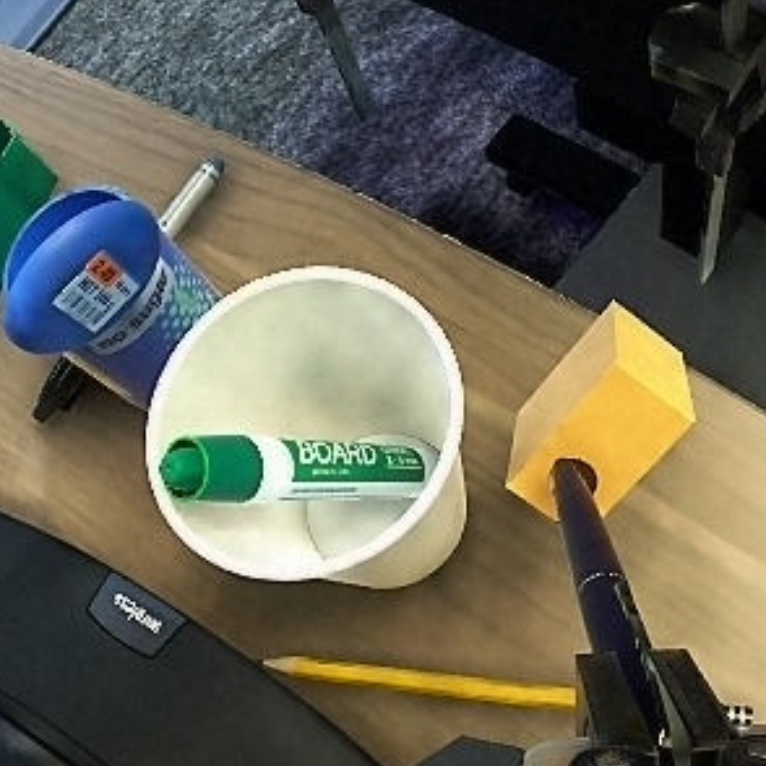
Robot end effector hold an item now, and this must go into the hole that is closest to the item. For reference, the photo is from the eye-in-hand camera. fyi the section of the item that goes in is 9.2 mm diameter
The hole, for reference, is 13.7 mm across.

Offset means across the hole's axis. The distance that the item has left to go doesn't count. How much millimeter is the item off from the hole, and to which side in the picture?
2.8 mm to the left
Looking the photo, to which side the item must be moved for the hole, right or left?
Right
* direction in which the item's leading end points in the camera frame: [-0.01, -0.49, 0.87]
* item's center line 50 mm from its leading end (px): (589, 550)
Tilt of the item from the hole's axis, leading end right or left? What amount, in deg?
left, 8°
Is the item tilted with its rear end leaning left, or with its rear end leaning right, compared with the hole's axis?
right
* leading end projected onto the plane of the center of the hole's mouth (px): (563, 453)
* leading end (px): (562, 466)
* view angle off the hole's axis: 29°
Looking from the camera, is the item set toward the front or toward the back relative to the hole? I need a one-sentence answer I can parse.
It is set toward the front.
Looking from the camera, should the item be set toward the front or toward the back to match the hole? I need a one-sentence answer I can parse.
It should be set toward the back.
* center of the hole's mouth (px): (572, 480)
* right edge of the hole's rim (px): (597, 482)
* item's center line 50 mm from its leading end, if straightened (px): (555, 574)
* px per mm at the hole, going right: 3.7
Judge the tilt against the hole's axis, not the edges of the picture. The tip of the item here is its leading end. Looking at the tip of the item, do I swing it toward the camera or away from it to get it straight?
Toward
